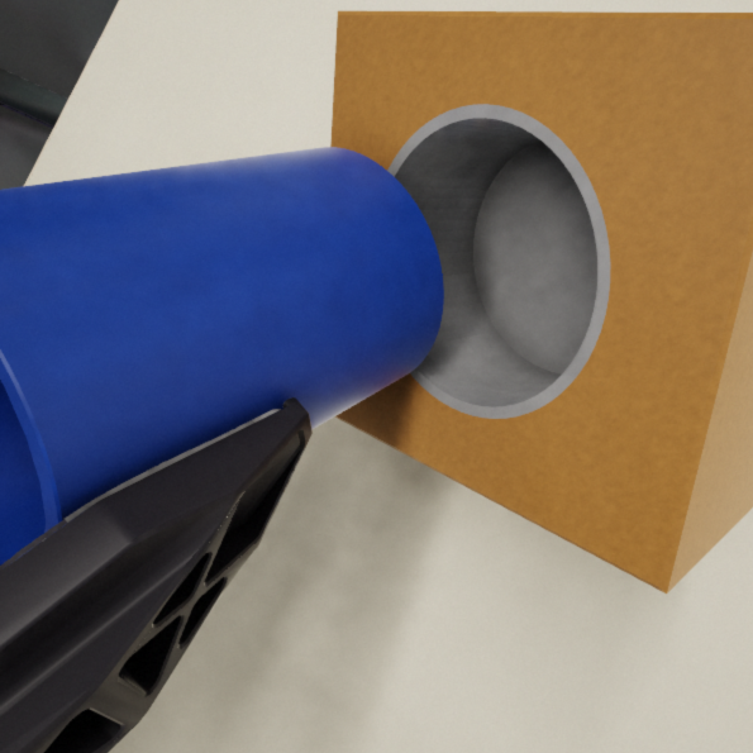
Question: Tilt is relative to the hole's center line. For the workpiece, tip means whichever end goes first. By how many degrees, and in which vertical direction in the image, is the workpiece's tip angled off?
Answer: 10° up

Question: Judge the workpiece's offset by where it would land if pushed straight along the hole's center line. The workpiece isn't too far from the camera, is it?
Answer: Yes, it is.

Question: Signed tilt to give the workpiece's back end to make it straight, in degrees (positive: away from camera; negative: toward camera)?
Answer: +6°
